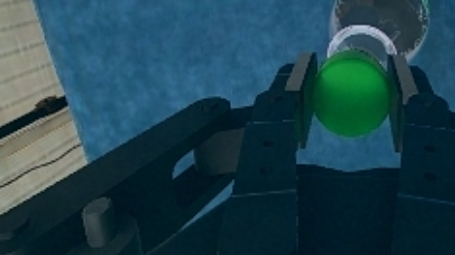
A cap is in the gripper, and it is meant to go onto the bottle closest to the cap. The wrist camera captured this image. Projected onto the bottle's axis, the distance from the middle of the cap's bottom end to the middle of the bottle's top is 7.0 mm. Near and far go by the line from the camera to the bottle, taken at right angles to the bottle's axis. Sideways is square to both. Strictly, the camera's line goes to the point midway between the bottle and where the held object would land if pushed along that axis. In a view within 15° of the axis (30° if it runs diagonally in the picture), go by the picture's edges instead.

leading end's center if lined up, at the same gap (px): [352, 80]
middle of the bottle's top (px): [355, 73]
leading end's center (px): [351, 86]
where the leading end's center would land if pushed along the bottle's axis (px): [354, 79]
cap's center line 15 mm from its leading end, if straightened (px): [343, 104]
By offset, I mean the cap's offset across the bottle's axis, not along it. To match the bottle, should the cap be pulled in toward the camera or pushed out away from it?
Pulled in
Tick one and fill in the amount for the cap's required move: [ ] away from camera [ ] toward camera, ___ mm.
Toward camera, 2.8 mm
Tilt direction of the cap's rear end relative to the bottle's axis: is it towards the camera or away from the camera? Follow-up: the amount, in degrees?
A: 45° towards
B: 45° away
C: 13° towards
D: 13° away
C
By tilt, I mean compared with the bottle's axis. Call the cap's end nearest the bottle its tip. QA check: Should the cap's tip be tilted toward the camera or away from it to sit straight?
The tip should be tilted 13° toward the camera.
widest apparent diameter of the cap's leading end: 75 px
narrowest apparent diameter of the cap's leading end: 73 px
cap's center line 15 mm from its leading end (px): [350, 97]
